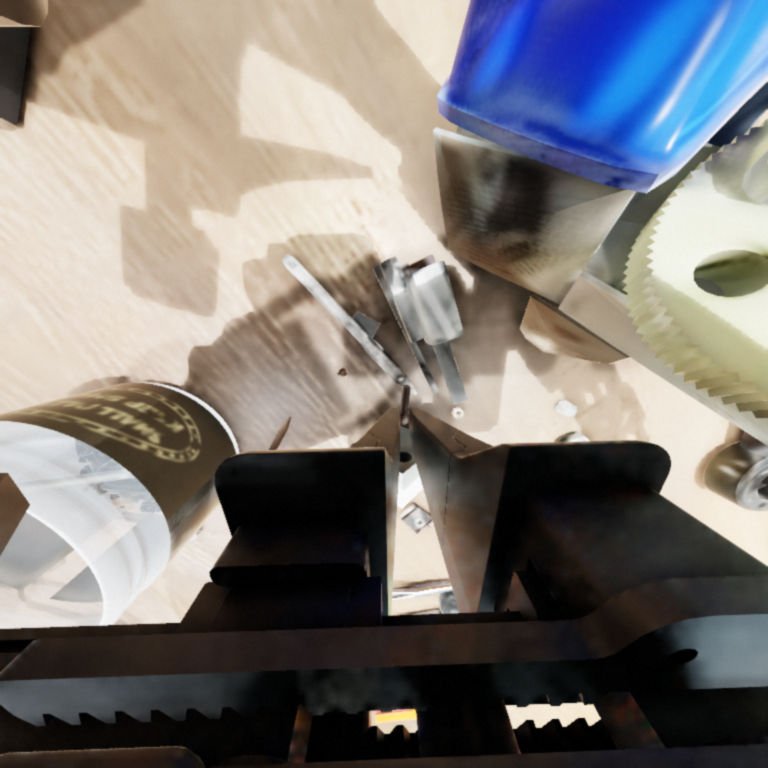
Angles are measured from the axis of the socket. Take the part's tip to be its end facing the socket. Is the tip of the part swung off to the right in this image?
No.

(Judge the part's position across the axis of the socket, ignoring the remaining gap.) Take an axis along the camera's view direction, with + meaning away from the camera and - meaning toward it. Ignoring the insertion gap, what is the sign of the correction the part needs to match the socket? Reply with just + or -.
-

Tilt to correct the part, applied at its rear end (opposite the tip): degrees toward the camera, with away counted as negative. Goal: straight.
-13.9°

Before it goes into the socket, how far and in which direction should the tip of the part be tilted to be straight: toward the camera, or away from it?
13.9° toward the camera

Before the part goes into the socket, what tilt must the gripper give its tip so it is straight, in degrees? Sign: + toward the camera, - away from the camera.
+13.9°
